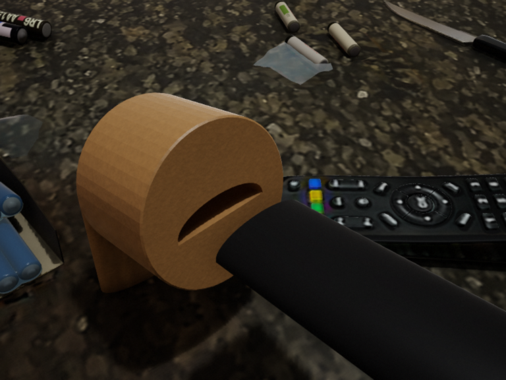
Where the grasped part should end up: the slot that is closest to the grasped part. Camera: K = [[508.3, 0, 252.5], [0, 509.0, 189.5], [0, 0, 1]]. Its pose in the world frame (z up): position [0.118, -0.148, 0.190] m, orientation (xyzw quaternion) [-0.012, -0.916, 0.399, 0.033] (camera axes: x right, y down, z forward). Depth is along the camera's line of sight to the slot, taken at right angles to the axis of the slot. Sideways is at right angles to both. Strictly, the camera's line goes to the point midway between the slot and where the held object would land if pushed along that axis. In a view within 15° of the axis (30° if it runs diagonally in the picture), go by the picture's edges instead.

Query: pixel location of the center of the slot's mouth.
(220, 206)
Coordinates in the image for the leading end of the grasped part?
(259, 222)
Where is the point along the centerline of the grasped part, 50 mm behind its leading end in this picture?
(387, 299)
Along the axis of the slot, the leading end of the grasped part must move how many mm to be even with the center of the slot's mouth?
17.9 mm
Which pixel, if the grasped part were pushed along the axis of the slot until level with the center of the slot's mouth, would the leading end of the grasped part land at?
(224, 205)
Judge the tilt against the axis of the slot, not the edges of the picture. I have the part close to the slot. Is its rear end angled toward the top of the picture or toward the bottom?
Bottom
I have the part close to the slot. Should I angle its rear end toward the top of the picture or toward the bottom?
Top
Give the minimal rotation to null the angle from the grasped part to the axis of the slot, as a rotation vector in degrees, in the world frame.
[3, 3, 1]
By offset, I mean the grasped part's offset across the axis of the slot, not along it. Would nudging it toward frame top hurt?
Yes
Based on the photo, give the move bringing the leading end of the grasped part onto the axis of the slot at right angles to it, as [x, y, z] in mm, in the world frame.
[1.3, 0.9, 0.6]
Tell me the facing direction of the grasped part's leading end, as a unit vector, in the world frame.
[0.63, -0.75, -0.20]
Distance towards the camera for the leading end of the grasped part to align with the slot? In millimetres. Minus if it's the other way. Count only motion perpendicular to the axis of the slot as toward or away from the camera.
1.5
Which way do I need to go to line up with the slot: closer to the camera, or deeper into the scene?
Closer to the camera.
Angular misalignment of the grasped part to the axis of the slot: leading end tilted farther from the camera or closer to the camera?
closer
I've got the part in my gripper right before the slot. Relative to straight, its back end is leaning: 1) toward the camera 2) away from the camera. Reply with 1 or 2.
2
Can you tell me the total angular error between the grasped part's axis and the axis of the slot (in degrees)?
4.3 degrees
